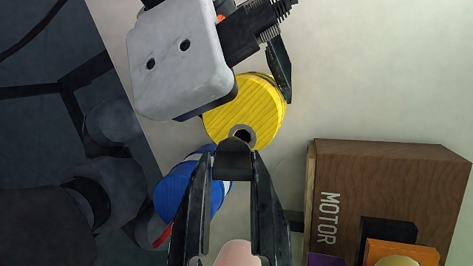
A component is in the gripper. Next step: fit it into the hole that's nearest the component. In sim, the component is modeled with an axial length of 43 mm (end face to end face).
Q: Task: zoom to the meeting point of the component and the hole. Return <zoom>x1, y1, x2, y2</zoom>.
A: <zoom>190, 70, 290, 170</zoom>
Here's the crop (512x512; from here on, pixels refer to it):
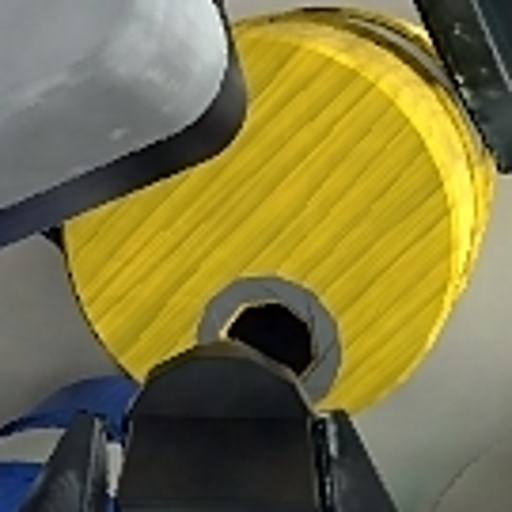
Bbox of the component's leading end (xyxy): [183, 334, 263, 409]
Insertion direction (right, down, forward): [0.25, -0.28, 0.93]
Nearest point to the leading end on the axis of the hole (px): (225, 402)
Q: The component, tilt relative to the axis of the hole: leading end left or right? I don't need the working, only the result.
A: Left
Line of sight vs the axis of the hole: 22°
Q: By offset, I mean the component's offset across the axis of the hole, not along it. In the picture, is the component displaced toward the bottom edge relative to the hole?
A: No
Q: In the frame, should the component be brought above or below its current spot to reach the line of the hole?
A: Below
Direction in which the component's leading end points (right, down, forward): [0.01, -0.33, 0.94]
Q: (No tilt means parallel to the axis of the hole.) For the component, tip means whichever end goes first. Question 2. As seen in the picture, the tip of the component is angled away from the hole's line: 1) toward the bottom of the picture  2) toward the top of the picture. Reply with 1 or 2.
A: 2
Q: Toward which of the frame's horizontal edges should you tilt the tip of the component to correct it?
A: Toward the bottom edge
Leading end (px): (223, 372)
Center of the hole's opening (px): (268, 347)
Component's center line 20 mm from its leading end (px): (220, 437)
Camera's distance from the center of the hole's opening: 18.1 cm
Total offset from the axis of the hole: 4.1 mm
